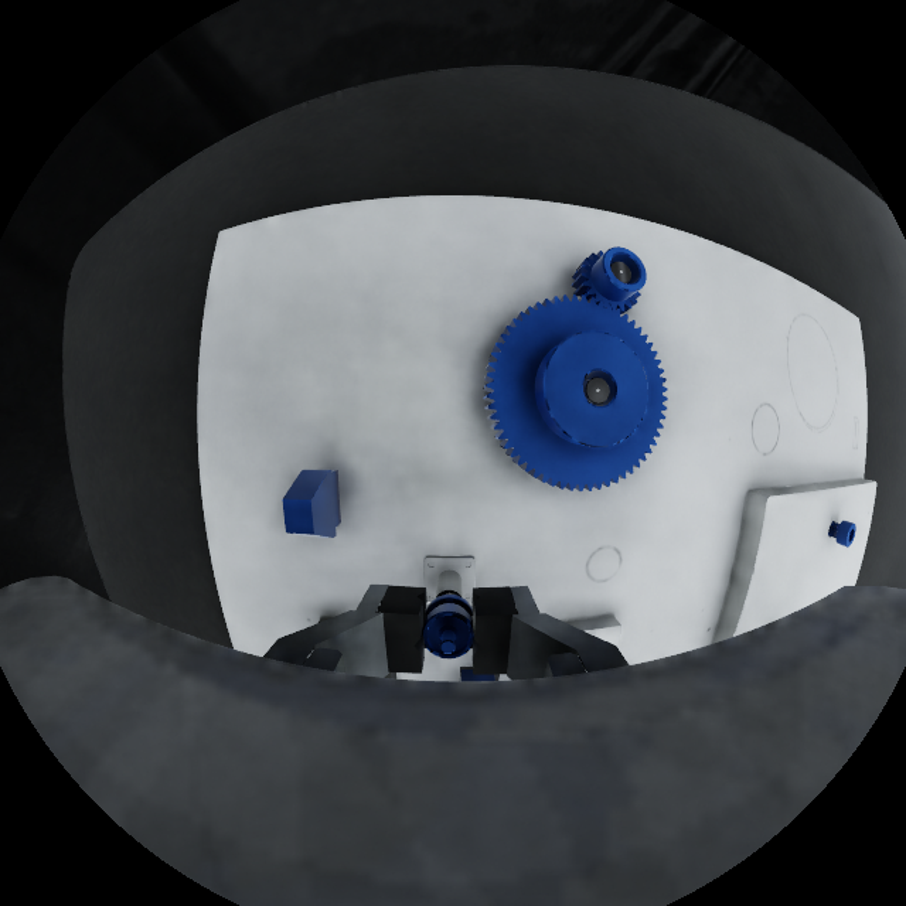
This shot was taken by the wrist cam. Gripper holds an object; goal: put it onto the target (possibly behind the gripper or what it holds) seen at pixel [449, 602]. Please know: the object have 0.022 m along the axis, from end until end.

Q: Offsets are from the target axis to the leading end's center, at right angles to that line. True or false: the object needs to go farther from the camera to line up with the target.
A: False
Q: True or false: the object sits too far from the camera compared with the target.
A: True
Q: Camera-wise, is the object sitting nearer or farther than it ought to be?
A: farther
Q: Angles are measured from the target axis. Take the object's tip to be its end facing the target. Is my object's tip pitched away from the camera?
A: Yes.
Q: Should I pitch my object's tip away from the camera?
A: No.
